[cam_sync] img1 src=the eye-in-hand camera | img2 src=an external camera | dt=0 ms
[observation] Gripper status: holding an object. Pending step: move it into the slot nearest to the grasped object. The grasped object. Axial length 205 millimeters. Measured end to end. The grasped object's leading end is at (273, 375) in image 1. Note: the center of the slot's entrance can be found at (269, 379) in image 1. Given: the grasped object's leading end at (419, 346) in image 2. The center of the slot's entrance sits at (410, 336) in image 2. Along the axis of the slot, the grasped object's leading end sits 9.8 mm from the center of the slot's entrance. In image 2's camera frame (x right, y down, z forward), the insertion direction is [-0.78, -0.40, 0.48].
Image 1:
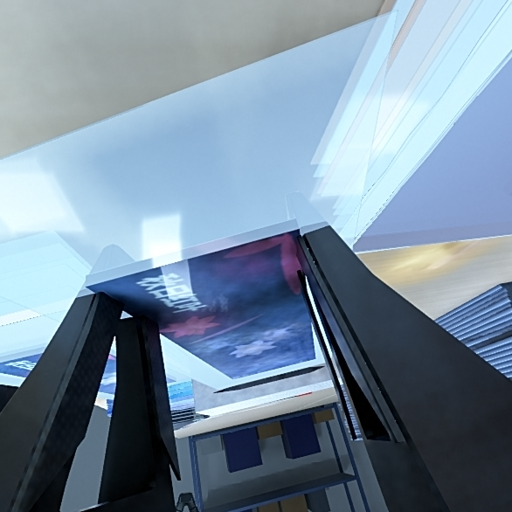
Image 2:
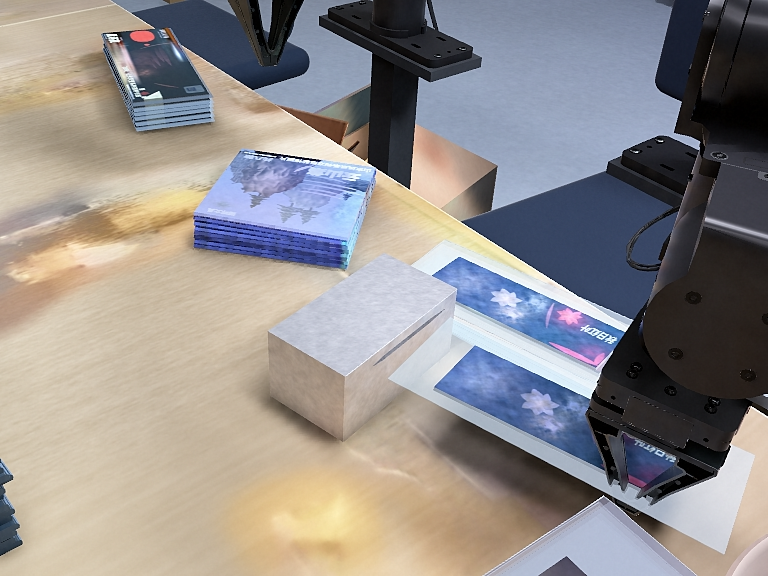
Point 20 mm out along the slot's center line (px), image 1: (268, 375)
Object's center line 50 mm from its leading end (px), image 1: (262, 360)
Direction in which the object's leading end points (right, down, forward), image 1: [0.19, 0.49, 0.85]
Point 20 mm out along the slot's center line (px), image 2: (436, 349)
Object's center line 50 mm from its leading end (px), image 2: (489, 380)
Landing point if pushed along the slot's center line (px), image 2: (407, 339)
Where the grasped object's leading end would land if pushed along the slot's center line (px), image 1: (274, 377)

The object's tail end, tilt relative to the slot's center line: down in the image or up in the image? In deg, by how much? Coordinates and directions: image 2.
Up, 2 degrees

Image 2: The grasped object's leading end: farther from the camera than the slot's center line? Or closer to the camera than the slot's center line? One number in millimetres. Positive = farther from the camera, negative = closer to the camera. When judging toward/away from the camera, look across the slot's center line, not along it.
-2.0

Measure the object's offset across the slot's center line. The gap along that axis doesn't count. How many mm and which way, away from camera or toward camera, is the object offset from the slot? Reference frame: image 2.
2.0 mm toward the camera.

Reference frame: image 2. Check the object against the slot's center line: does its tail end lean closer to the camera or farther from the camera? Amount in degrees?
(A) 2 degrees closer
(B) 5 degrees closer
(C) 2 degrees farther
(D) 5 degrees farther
D

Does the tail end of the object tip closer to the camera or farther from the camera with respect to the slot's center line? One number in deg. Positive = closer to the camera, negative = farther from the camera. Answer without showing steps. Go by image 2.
-5
